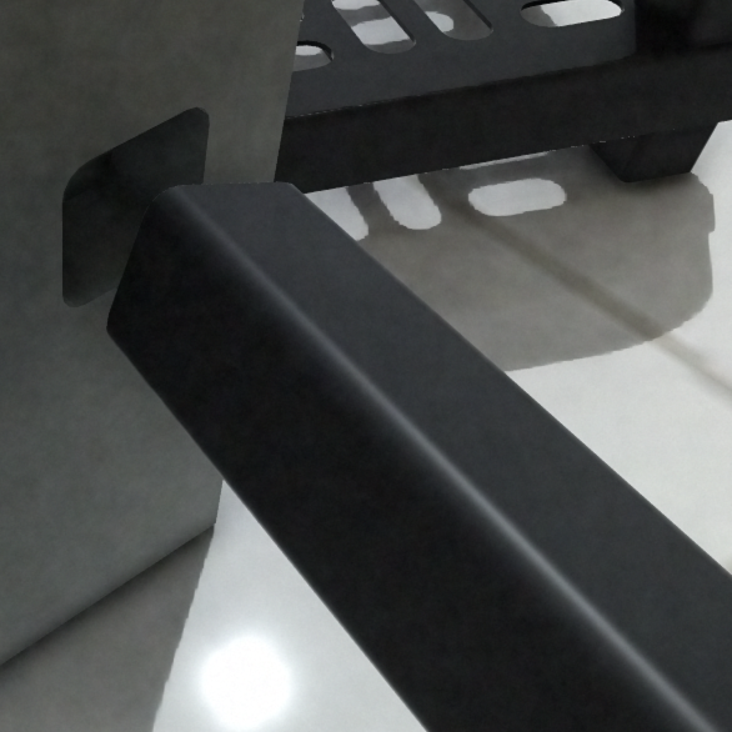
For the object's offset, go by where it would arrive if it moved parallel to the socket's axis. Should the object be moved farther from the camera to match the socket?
Yes

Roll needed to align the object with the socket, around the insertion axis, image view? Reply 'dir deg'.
ccw 19

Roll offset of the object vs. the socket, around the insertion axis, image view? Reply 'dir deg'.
cw 19

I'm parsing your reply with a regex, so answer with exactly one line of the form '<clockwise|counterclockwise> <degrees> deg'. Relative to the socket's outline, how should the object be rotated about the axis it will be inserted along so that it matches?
counterclockwise 19 deg

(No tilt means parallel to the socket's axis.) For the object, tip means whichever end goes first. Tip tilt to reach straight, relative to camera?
10° toward the camera.

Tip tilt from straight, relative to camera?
10° away from the camera.

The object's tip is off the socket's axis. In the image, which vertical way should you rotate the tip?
Down

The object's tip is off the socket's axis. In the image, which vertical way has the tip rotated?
Up
